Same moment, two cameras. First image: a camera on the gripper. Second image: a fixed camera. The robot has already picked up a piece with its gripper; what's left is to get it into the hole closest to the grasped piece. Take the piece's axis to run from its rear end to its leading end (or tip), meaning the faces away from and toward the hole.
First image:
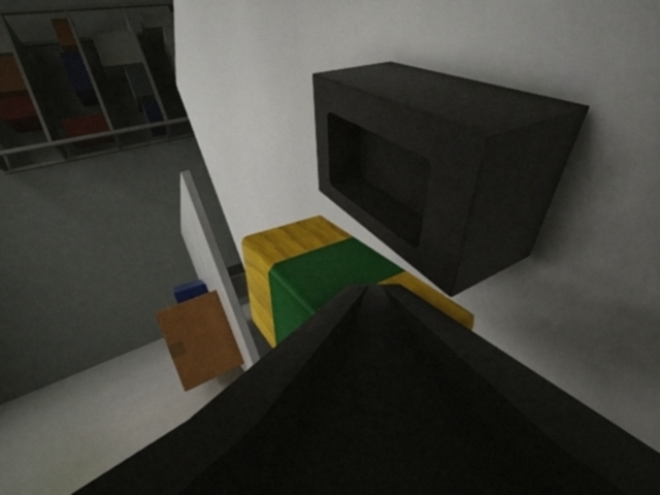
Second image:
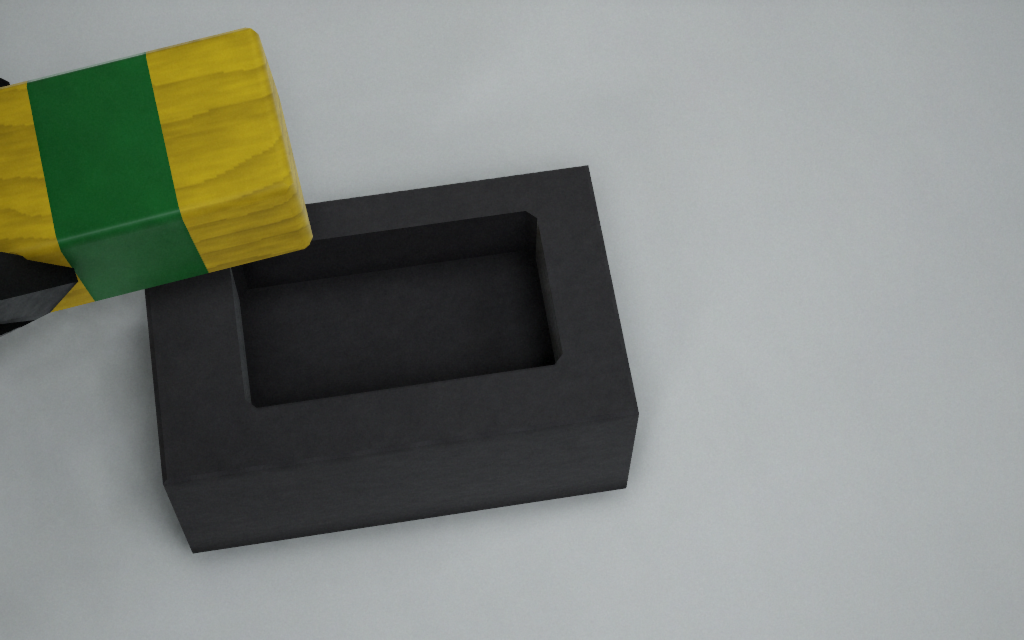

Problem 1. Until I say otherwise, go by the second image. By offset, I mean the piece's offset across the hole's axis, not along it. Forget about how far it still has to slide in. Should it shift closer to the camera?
Yes
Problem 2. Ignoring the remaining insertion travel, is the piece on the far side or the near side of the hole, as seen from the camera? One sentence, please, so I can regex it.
It is on the far side.
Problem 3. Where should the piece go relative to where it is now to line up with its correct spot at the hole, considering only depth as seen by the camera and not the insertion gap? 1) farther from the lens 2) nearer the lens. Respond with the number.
2
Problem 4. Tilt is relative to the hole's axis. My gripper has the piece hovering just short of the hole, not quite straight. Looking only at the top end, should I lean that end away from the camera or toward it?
Away from the camera.
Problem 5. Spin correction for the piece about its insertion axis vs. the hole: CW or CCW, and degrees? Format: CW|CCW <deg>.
CW 5
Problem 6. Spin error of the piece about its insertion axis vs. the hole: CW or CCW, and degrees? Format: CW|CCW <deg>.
CCW 5
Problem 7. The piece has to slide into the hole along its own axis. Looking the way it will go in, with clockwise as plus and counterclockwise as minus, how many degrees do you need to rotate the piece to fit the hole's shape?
+5°
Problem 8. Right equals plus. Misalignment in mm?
-32.9 mm
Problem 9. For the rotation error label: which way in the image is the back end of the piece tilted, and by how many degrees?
Left, 4°
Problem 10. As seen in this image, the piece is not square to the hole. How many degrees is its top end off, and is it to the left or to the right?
4 degrees, to the left
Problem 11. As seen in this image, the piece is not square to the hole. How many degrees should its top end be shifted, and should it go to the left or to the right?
4 degrees, to the right
